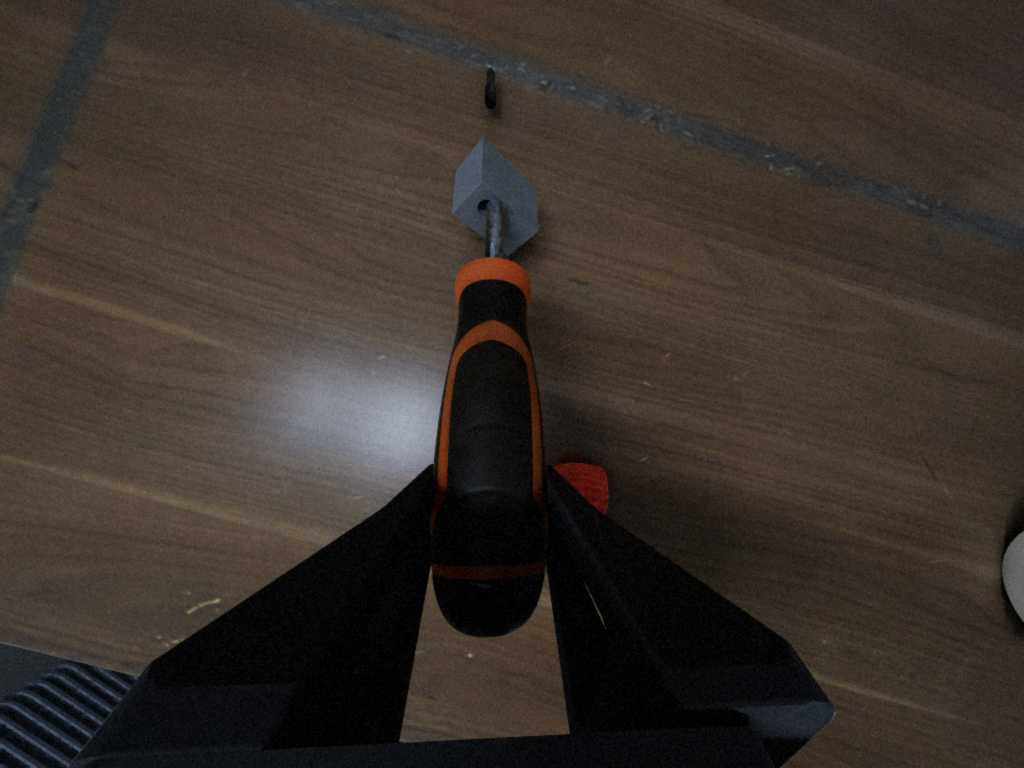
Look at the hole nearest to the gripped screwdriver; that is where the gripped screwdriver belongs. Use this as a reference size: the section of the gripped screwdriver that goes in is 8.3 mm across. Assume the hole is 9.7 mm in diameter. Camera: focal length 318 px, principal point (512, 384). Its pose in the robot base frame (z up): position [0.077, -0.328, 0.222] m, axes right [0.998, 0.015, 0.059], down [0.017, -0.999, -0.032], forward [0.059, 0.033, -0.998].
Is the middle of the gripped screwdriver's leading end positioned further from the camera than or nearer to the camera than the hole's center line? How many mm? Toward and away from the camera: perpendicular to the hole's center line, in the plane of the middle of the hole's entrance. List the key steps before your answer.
Leading end at (494, 206), hole at (486, 208)
Gap along the axis ≈ 4.2 mm
Pushed straight in, it lands at (494, 201)
Its miss has a component of 8.1 px nearer to the camera
Scale that way ≈ 1.82 px/mm
Offset = 8.1 / 1.82 = 4.5 mm
Answer: nearer, 4.5 mm

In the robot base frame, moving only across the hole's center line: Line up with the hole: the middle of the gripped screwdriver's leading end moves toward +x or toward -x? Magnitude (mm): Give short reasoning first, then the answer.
Move to the right ≈ -3.9 mm, along [1.00, -0.01, -0.02]
Move further from the camera ≈ 4.4 mm, along [-0.02, -0.38, -0.92]
x: -3.9 × 1.0 + 4.4 × -0.02 = -4.0 mm
Answer: -x, 4.0 mm

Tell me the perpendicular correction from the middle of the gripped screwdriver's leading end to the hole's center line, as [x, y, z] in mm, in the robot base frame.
[-4.0, -1.7, -4.0]

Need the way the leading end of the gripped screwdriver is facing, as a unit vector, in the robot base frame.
[0.00, 0.92, -0.38]

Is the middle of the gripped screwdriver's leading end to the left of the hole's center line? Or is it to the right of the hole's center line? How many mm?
right, 3.9 mm

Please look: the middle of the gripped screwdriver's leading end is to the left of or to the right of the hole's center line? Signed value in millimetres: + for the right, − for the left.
3.9
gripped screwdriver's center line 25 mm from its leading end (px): (494, 243)
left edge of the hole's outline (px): (477, 207)
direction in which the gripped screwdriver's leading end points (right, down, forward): [-0.01, -0.91, 0.41]
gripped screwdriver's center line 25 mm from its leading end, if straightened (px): (494, 243)
